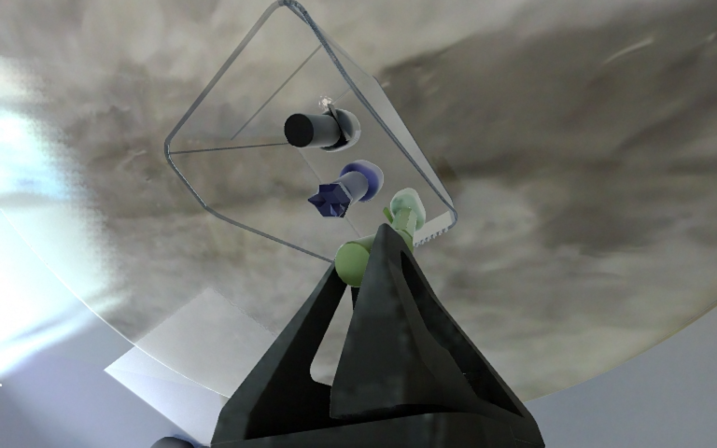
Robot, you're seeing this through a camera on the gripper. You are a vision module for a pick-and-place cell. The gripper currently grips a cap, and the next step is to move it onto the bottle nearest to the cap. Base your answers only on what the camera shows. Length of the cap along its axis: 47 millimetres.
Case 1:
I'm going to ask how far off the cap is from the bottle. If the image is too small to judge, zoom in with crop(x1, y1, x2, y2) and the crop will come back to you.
crop(300, 190, 460, 350)
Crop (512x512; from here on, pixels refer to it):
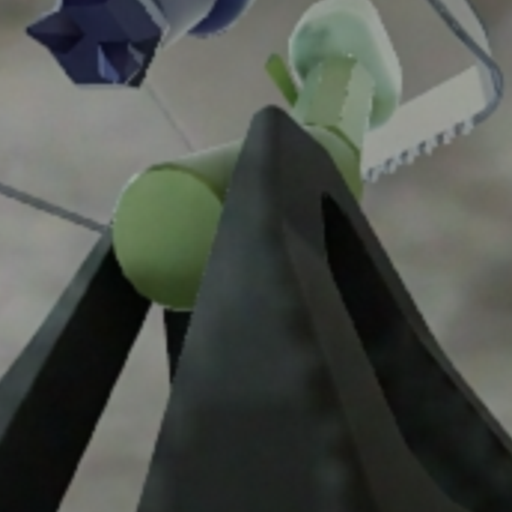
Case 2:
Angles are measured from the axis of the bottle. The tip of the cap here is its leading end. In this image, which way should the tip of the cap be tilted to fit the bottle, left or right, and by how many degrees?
Left, 17.1 degrees
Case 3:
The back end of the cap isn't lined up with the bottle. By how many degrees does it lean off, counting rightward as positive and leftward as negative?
-17.1°
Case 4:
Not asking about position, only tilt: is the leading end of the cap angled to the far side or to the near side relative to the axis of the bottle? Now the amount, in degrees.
11.2° to the far side
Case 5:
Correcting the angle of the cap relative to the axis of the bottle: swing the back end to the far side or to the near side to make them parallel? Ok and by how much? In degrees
11.2° to the far side
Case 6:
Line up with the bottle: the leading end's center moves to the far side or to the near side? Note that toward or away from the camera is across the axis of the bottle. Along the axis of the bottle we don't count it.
Near side
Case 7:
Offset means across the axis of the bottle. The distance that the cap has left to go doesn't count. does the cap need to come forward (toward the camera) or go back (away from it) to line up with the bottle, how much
forward, 1.2 mm
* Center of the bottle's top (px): [317, 163]
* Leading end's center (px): [306, 183]
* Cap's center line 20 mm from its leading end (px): [259, 202]
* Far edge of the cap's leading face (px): [287, 237]
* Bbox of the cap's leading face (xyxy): [251, 124, 364, 243]
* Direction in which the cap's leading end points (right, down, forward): [0.48, -0.06, 0.87]
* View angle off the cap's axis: 22.4°
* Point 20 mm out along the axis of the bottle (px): [303, 213]
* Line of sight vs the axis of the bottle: 24.1°
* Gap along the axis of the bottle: 7.0 mm
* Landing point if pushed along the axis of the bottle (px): [310, 167]
